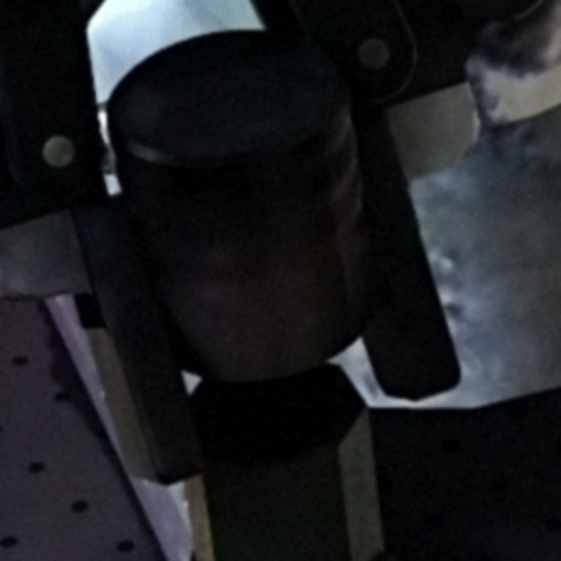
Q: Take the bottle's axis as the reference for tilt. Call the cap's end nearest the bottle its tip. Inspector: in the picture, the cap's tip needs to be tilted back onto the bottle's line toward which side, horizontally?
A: Left
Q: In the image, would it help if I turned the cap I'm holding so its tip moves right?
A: No
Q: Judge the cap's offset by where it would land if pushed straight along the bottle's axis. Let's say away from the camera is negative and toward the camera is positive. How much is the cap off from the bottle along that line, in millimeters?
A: -4 mm
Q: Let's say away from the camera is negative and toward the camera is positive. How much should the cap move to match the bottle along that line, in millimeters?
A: +4 mm
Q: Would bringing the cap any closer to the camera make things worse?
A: No
